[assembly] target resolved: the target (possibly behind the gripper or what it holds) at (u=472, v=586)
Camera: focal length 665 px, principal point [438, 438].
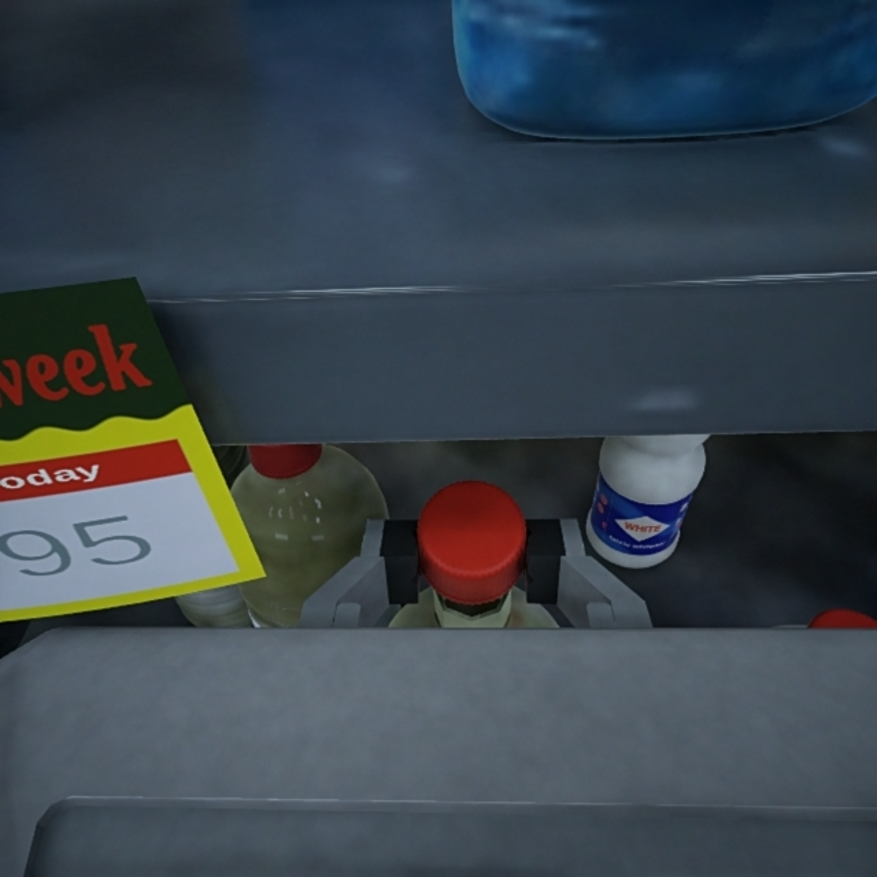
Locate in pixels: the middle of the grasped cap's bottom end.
[471, 553]
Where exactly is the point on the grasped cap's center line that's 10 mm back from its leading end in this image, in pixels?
[471, 539]
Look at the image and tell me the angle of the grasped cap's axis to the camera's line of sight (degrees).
22.6°
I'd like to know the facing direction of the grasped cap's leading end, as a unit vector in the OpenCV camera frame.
[0.05, 0.54, 0.84]
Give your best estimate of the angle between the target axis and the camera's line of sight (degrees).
32.9°
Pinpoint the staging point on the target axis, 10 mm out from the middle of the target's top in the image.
[472, 568]
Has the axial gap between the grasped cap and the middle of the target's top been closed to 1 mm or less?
No
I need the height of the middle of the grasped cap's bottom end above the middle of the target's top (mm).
27.6 mm
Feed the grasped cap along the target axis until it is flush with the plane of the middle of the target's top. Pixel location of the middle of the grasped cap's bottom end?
[472, 604]
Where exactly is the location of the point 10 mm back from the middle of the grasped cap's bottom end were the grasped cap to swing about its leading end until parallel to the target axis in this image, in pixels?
[471, 532]
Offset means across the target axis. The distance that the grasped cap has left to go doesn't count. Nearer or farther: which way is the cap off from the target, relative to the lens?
Nearer
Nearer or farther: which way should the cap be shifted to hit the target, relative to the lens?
Farther
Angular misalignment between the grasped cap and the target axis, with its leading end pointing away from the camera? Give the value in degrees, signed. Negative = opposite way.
13.1
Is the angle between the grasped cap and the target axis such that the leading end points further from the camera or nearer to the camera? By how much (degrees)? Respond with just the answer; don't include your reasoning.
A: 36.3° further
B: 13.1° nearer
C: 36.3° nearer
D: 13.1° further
D
